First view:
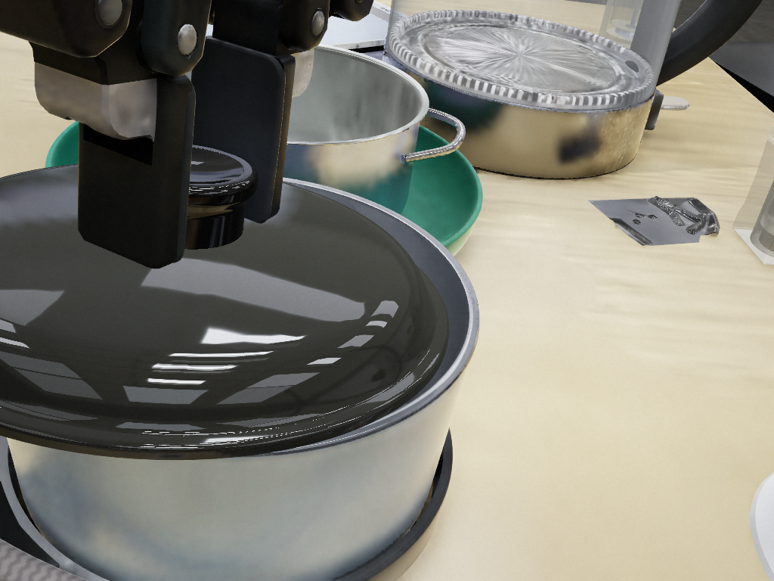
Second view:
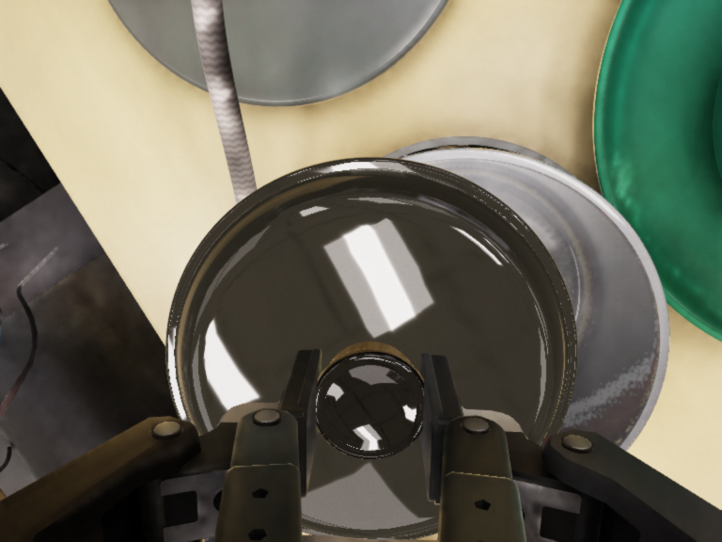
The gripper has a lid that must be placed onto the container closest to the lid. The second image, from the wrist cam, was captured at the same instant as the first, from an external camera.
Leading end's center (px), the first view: [178, 286]
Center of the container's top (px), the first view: [241, 279]
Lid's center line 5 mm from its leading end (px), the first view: [179, 266]
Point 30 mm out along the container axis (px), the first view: [244, 172]
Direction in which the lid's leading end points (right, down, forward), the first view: [-0.16, 0.89, 0.43]
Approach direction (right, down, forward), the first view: [-0.12, 0.83, 0.54]
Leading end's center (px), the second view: [370, 364]
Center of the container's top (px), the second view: [458, 350]
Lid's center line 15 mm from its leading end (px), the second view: [370, 385]
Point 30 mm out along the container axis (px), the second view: [459, 394]
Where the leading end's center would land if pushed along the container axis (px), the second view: [375, 348]
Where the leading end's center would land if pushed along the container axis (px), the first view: [179, 330]
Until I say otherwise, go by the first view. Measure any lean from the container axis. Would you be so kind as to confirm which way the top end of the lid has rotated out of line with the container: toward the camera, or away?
Away
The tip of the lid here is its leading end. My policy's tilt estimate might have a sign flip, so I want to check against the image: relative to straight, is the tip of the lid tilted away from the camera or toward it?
The tip is tilted toward the camera.
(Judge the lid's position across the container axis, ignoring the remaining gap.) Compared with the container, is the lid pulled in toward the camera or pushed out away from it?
Pulled in
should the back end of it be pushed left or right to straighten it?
left
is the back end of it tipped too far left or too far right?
right
